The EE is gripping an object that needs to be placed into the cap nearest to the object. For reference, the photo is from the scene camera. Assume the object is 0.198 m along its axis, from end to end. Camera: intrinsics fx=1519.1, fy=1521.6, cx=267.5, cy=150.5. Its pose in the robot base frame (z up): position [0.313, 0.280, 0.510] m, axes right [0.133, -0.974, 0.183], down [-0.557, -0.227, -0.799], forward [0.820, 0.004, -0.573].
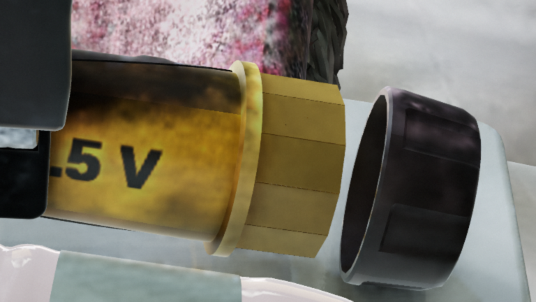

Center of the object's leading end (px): (320, 171)
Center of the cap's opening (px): (363, 183)
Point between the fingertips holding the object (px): (5, 156)
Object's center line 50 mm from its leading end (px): (129, 144)
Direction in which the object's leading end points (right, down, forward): [0.97, 0.14, 0.21]
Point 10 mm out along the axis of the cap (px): (325, 175)
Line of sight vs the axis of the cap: 81.5°

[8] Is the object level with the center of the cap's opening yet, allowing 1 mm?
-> No
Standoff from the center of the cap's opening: 12 mm
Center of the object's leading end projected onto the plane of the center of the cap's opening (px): (363, 181)

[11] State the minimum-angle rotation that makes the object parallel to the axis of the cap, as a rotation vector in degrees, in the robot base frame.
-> [-1, 0, -8]

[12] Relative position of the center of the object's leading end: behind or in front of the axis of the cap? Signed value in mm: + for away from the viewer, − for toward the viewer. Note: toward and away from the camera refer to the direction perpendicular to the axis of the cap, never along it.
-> 0

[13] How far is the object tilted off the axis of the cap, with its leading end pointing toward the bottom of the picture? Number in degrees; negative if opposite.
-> -3.8

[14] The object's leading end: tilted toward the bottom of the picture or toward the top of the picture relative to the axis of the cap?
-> Up

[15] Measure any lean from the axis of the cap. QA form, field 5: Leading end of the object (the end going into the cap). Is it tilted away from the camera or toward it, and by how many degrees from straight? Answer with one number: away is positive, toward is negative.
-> 7.3°

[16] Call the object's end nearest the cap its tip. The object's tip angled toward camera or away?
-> away

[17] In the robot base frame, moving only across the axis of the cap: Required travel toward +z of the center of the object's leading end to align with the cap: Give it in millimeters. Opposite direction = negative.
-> -1

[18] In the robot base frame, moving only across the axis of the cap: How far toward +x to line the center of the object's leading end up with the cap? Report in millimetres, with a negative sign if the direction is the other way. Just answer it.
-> 0
